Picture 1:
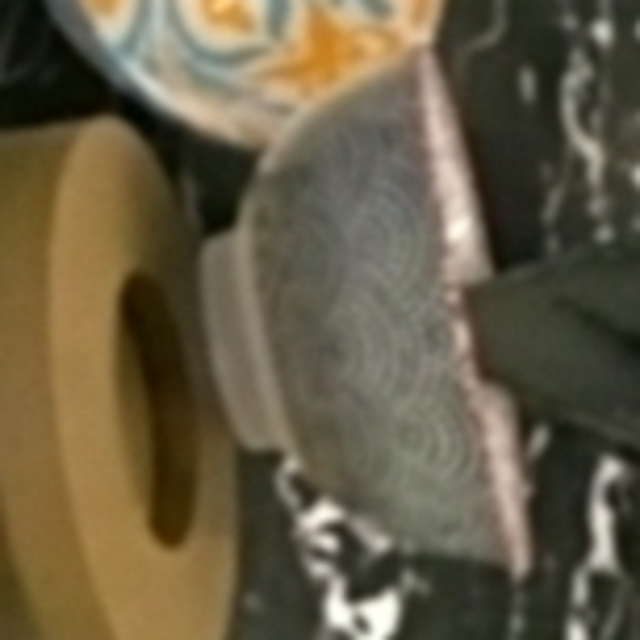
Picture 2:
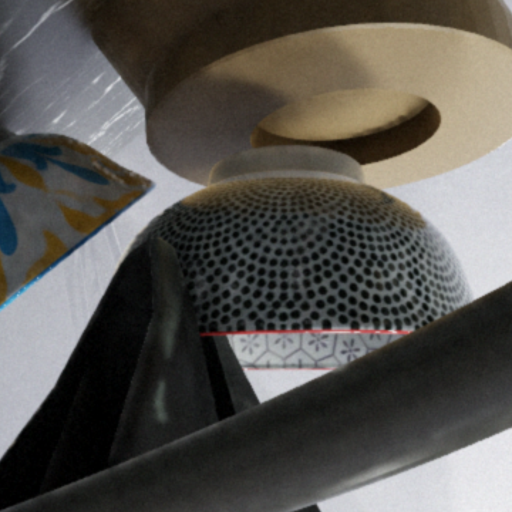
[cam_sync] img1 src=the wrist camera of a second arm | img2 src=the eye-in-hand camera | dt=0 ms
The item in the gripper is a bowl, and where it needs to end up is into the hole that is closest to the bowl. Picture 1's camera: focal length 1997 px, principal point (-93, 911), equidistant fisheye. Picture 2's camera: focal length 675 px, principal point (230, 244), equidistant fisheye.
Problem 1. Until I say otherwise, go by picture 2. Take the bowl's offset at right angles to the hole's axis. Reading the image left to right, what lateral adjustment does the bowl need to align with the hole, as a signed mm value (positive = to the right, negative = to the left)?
+20.8 mm
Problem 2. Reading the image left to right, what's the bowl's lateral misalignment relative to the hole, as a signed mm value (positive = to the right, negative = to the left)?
-20.8 mm
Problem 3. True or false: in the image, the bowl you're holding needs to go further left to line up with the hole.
False
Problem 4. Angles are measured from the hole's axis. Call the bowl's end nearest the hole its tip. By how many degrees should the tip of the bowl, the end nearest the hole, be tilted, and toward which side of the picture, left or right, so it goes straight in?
4° to the left
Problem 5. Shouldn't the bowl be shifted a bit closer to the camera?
No
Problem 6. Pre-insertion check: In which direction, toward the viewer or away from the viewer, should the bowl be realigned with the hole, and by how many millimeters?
Away from the viewer, 6.3 mm
